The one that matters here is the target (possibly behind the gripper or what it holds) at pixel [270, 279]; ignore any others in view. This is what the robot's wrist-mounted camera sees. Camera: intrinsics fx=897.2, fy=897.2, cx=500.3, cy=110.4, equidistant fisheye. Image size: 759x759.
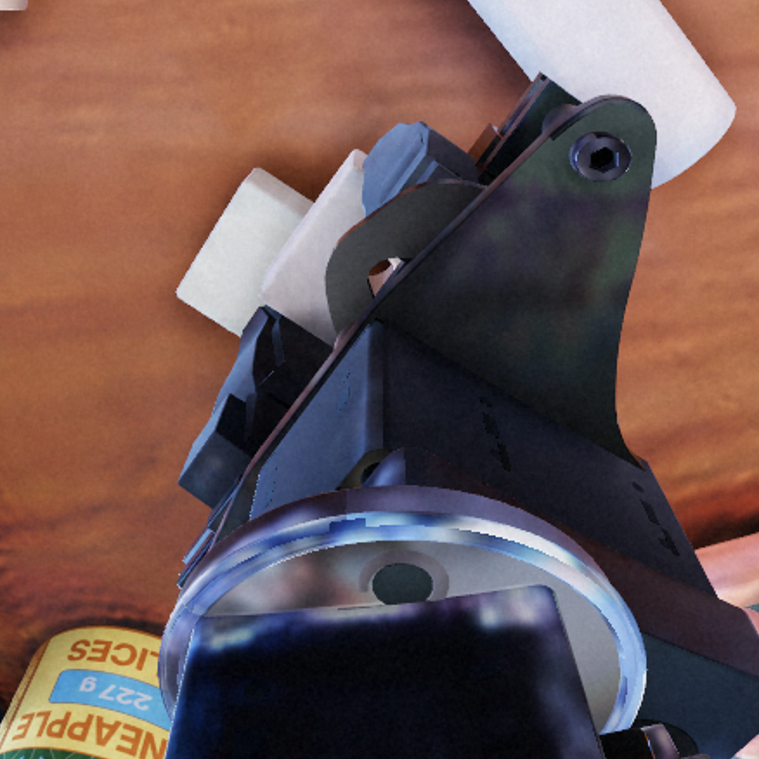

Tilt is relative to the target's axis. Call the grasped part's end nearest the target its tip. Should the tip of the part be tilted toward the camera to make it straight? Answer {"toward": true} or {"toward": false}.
{"toward": false}
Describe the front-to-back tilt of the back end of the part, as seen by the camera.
Leaning away from the camera
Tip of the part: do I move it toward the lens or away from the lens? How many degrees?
Away from the lens, 3°
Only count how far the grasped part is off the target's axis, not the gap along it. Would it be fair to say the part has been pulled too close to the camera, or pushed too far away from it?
pulled
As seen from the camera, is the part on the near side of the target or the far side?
near
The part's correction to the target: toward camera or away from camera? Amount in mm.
Away from camera, 12.0 mm.
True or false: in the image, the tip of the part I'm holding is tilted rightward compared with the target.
False
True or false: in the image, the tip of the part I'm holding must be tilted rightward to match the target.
True
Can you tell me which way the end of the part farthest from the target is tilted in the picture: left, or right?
Right
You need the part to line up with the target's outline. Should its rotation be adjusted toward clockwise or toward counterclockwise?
It should be adjusted toward counterclockwise.
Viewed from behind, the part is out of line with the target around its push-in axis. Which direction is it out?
Clockwise
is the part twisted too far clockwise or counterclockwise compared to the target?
clockwise
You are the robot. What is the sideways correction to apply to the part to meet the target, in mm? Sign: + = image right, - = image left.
-17.7 mm
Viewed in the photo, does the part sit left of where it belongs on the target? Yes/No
No
